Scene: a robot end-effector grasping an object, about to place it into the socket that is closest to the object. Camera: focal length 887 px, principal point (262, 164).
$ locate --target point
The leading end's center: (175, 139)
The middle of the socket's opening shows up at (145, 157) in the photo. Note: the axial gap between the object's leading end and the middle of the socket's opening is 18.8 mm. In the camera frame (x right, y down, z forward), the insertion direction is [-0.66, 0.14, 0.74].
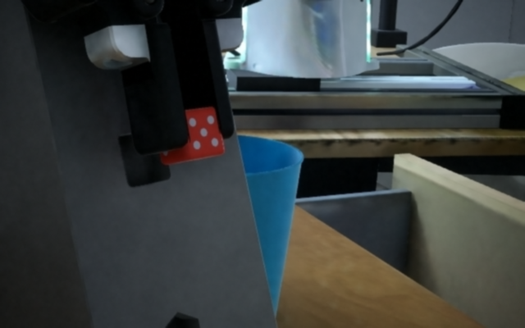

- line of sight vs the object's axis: 36°
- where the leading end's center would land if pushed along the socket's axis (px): (142, 148)

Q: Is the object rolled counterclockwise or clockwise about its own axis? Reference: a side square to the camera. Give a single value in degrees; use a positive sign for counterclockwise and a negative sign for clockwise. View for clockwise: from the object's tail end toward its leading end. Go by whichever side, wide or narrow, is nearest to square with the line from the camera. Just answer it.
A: -4

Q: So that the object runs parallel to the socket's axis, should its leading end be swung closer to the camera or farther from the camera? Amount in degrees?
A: 2° closer

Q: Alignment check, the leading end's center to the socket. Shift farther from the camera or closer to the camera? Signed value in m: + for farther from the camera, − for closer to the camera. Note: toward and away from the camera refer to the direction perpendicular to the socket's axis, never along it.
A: +0.0001

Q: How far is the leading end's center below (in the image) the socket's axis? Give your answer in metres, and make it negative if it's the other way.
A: -0.0032

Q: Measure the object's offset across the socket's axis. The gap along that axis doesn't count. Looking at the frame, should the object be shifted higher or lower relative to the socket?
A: Lower

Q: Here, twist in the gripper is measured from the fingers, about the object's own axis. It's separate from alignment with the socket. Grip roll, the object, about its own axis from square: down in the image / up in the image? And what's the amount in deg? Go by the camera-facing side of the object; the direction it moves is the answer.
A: 0°
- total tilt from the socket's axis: 2°
